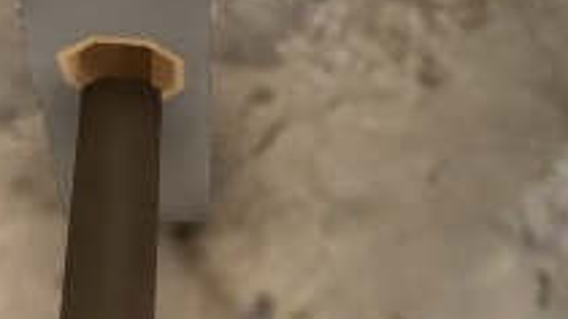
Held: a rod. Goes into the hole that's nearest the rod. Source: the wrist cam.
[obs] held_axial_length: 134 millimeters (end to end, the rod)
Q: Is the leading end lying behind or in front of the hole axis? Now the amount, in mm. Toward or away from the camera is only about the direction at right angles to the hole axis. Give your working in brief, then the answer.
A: Leading end at [122, 96], hole at [121, 72]
Gap along the axis ≈ 0.4 mm
Pushed straight in, it lands at [122, 93]
Its miss has a component of 21.2 px away from the viewer
Scale that way ≈ 4.27 px/mm
Offset = 21.2 / 4.27 = 5.0 mm
Final answer: behind, 5.0 mm
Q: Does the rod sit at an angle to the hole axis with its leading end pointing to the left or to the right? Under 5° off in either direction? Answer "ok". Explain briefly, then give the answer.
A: Leading end at [122, 96]
20 mm back along its center line: [114, 227]
If it were straight, that would be at [113, 224]
The difference has a component of 0.9 px to the right
At about 7.86 px/mm, that's 0.9 / 7.86 = 0.1 mm
Its back end leans asin(0.1 / 20) = 0° that way
Final answer: ok
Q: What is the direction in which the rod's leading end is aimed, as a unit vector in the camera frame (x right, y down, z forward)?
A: [0.02, -0.78, 0.62]
